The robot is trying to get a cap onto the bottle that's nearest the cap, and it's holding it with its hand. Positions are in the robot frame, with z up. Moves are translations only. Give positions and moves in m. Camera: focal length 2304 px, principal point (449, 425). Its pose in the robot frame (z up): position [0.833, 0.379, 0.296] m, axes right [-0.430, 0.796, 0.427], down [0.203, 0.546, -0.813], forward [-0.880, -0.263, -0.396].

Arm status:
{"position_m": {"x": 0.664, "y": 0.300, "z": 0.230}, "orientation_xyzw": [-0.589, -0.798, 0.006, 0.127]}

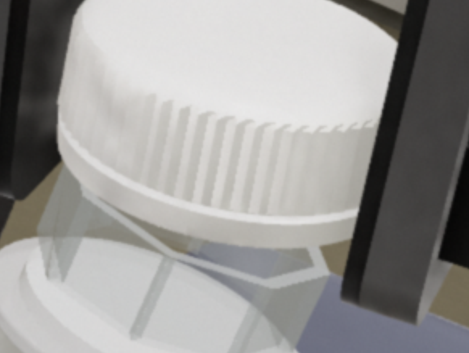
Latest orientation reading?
[-0.589, -0.798, 0.006, 0.127]
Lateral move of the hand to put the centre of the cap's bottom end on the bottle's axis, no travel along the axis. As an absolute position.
{"x": 0.667, "y": 0.301, "z": 0.230}
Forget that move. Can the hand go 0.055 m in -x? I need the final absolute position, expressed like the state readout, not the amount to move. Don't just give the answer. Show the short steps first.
Now at {"x": 0.664, "y": 0.300, "z": 0.230}
Move by {"x": -0.055, "y": 0.000, "z": 0.000}
x: 0.664 - 0.055 = 0.609
y: 0.300 + 0.000 = 0.300
z: 0.230 + 0.000 = 0.230
Answer: {"x": 0.609, "y": 0.300, "z": 0.230}
